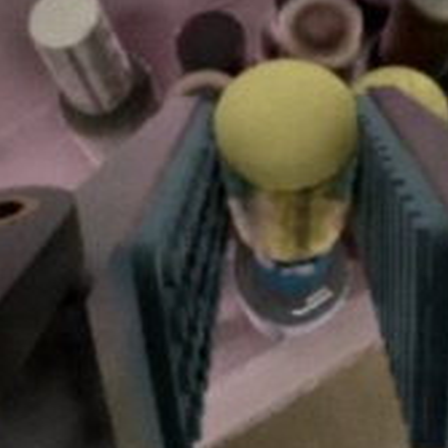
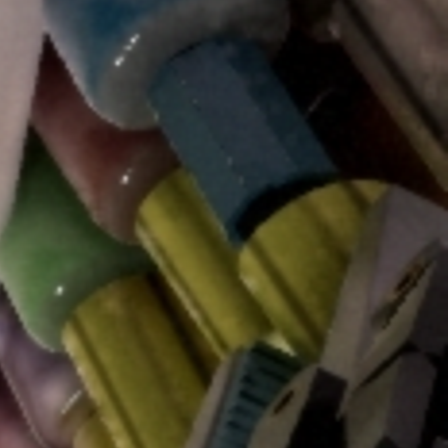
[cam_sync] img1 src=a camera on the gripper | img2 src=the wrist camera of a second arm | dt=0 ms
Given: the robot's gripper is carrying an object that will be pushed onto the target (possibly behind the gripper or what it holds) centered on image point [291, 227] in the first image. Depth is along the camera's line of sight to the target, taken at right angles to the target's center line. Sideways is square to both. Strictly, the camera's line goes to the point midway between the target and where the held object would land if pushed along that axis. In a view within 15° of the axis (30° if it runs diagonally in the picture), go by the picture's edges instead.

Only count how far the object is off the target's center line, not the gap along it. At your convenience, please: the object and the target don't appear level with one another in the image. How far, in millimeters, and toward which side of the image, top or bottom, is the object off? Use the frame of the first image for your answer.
Toward the top, 2.7 mm

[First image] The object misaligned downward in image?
No

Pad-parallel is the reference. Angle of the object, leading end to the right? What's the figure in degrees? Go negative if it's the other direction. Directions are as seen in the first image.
-1

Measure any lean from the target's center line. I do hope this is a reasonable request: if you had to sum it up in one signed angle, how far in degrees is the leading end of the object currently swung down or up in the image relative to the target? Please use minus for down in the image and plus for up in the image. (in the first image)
-4°
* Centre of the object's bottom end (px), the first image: (289, 206)
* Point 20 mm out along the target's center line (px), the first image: (292, 196)
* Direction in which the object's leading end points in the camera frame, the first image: [-0.02, 0.25, 0.97]
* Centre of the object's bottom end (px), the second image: (315, 233)
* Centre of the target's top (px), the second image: (284, 211)
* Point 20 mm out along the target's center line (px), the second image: (340, 302)
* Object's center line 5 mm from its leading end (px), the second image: (331, 256)
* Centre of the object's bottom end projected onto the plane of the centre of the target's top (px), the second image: (301, 211)
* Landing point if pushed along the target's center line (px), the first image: (289, 213)
